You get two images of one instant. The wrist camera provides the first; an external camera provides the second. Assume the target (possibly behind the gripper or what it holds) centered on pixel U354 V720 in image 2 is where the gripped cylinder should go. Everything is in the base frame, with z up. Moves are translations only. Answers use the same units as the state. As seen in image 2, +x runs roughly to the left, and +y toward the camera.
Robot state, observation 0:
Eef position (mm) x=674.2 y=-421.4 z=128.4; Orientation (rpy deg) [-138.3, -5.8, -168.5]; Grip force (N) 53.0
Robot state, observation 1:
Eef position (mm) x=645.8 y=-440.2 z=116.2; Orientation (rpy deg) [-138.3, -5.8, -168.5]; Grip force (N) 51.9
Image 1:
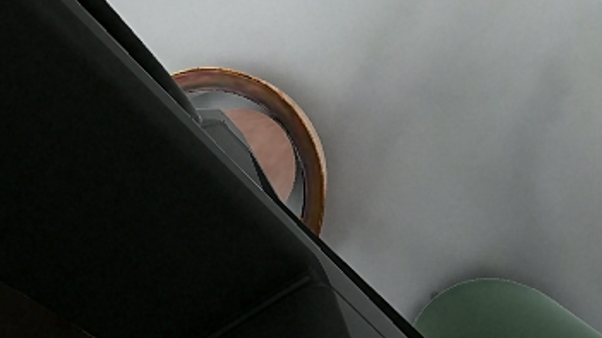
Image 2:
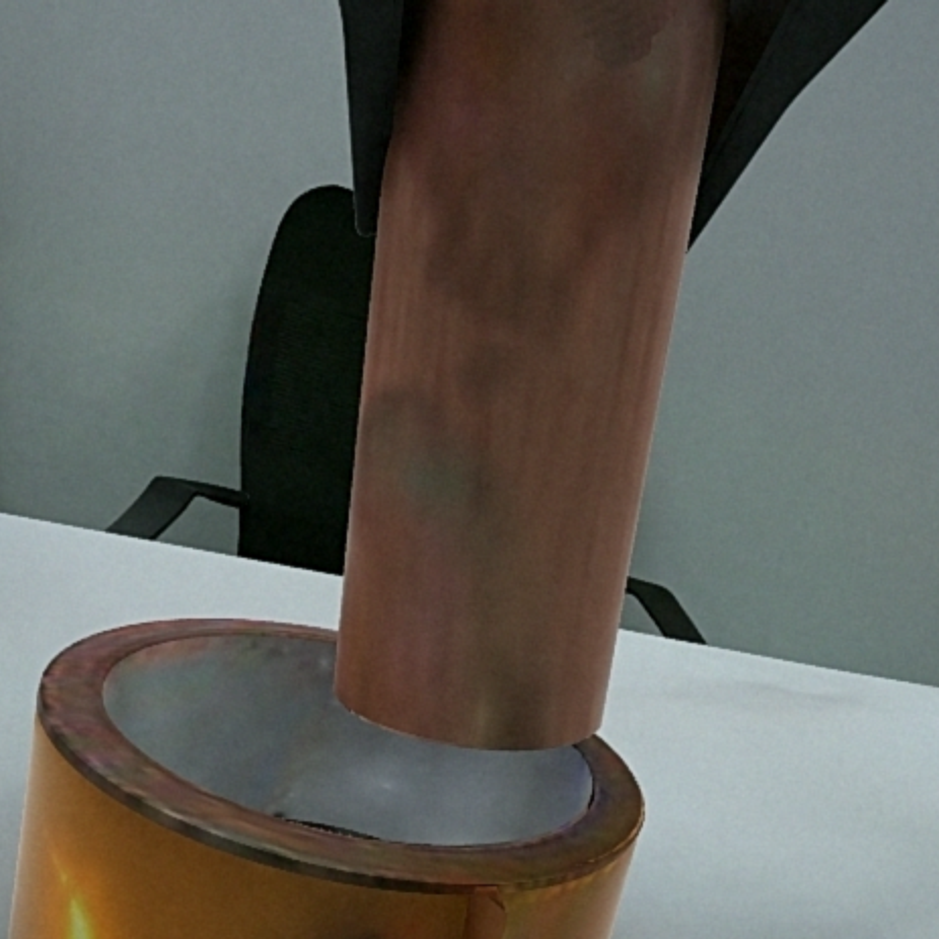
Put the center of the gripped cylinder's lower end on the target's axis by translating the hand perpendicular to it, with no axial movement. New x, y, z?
x=662.6 y=-435.6 z=116.2
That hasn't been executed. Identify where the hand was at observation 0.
x=674.2 y=-421.4 z=128.4
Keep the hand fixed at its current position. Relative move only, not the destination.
x=0.0 y=0.0 z=0.0
